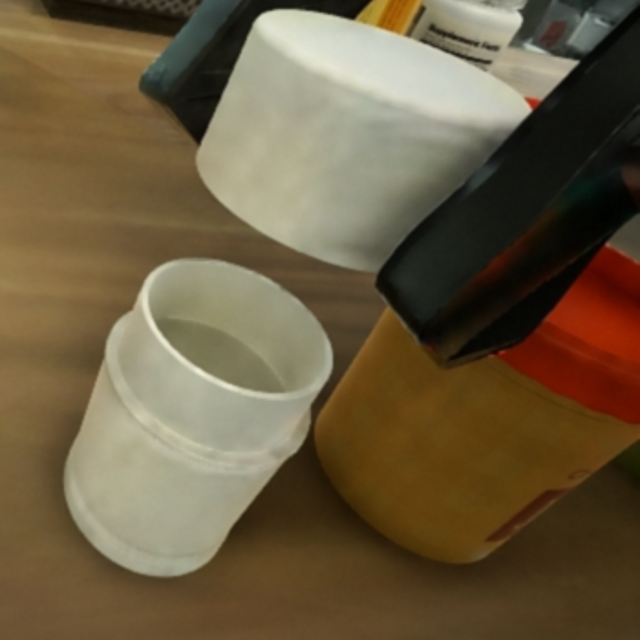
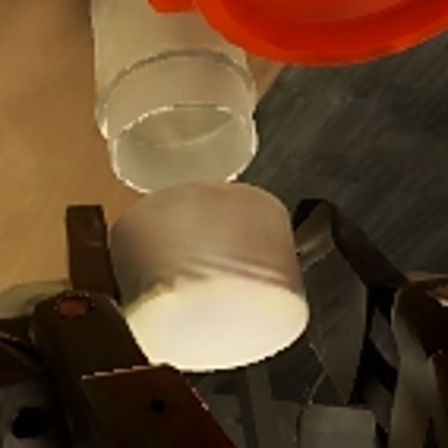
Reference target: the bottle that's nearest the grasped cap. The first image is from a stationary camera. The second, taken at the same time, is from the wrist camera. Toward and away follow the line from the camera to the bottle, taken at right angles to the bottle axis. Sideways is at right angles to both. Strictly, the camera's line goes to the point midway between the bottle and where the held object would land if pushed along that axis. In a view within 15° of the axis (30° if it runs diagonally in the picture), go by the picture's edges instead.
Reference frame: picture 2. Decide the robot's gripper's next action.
Shift the grasped cap 3.2 mm away from the camera. Then slide it straight on.
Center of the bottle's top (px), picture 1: [236, 319]
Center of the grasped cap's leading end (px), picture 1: [314, 195]
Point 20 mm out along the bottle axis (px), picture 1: [293, 211]
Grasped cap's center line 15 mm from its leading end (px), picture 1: [369, 93]
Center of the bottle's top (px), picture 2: [183, 153]
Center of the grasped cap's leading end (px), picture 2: [198, 235]
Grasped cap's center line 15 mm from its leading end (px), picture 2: [209, 306]
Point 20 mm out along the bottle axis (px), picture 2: [196, 235]
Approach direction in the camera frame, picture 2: [-0.02, -0.80, 0.60]
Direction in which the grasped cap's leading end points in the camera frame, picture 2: [-0.02, -0.80, 0.60]
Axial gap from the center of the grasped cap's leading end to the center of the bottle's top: 22.1 mm
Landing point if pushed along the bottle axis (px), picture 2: [183, 143]
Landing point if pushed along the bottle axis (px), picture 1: [250, 314]
